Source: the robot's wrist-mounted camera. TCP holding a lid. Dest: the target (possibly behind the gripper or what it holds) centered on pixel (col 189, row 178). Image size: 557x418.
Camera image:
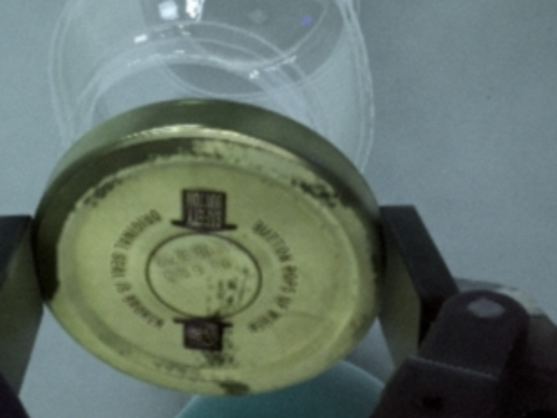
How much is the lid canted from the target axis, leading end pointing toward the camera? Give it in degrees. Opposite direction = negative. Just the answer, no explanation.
+8
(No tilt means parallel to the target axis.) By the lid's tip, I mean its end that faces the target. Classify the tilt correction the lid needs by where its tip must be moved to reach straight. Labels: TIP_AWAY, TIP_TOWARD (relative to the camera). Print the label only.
TIP_AWAY
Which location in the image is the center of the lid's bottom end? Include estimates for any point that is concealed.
x=210, y=246
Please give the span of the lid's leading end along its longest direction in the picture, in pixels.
347 px
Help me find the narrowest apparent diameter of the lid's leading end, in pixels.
264 px
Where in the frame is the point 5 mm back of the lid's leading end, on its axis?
x=207, y=263
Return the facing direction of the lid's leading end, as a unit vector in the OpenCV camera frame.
[0.10, -0.60, 0.80]
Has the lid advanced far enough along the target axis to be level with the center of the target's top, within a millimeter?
no
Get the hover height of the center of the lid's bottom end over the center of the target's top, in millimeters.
27 mm
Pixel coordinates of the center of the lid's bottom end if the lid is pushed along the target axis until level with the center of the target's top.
x=223, y=183
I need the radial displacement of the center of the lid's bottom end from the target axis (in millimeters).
8 mm
